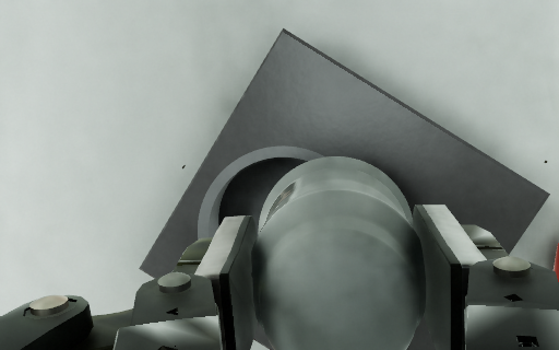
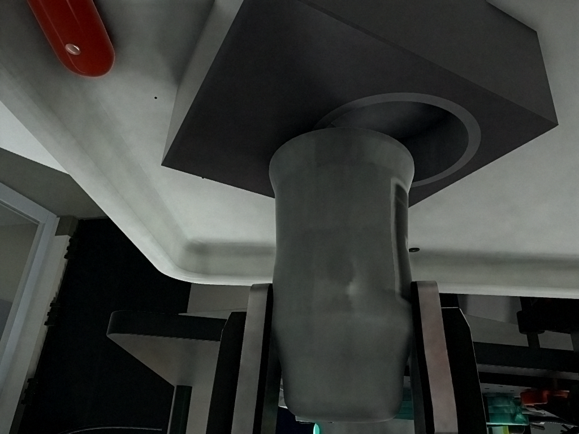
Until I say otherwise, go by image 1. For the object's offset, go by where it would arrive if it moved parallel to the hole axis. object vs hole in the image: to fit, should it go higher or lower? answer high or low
low

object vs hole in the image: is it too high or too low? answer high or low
high

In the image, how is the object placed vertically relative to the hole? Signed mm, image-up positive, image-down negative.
+1.5 mm

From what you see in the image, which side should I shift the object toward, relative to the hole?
The left

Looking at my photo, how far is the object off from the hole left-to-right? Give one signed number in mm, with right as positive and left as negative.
+15.3 mm

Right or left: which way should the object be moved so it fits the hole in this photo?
left
